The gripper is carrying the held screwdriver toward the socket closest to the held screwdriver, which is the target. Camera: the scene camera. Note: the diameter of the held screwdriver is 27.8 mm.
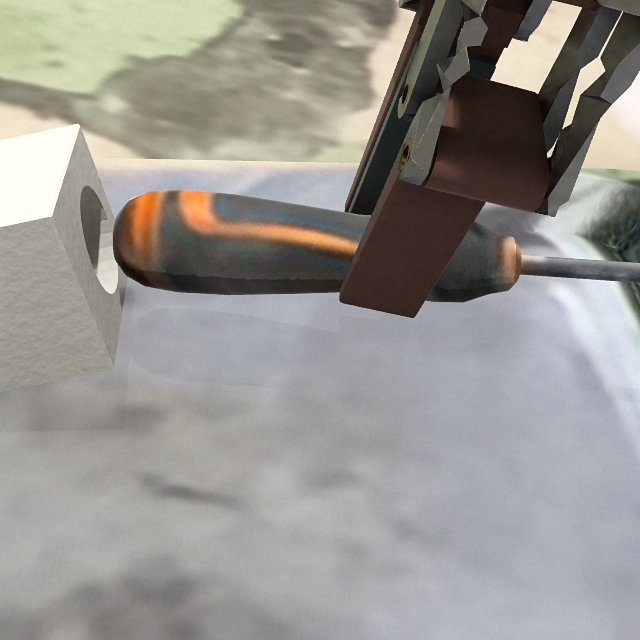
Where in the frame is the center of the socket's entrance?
(100, 239)
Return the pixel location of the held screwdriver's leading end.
(115, 236)
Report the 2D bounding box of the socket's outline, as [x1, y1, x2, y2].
[80, 185, 118, 293]
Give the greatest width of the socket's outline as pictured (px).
111 px
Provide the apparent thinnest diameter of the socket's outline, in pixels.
28 px
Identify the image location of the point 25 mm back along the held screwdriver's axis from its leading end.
(206, 242)
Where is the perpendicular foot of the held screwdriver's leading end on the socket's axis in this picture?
(115, 236)
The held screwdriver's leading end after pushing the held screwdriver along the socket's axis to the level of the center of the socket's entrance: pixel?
(99, 239)
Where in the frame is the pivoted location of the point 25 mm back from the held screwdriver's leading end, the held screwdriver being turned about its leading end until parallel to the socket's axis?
(204, 218)
